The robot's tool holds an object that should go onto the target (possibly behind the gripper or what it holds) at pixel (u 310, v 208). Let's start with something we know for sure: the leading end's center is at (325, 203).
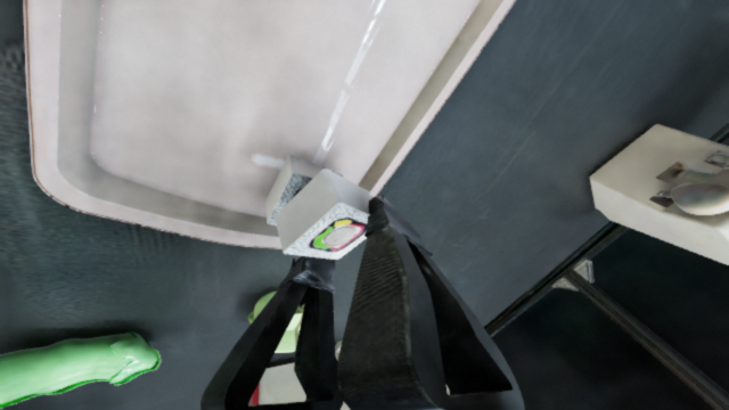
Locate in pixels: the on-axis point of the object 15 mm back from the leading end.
(334, 226)
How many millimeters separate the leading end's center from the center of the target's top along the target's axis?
11.0 mm
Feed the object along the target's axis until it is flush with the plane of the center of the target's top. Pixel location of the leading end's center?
(321, 191)
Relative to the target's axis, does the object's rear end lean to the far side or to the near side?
far side
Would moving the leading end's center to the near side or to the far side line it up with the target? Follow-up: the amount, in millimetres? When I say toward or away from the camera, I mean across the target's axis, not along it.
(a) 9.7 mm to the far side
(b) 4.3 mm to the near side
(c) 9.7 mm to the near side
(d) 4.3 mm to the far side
a
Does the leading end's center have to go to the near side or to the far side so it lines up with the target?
far side
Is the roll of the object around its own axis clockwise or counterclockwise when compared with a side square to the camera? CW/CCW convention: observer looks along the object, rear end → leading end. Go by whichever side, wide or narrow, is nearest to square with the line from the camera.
counterclockwise
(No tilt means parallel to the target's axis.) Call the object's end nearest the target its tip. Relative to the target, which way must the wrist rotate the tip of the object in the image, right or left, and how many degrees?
Right, 3 degrees
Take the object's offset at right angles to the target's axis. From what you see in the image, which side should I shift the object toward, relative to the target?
The left
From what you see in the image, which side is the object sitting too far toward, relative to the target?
The right
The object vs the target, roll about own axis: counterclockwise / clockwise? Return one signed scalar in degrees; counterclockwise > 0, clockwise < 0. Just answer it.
-12
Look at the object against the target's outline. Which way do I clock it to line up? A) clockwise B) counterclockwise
B
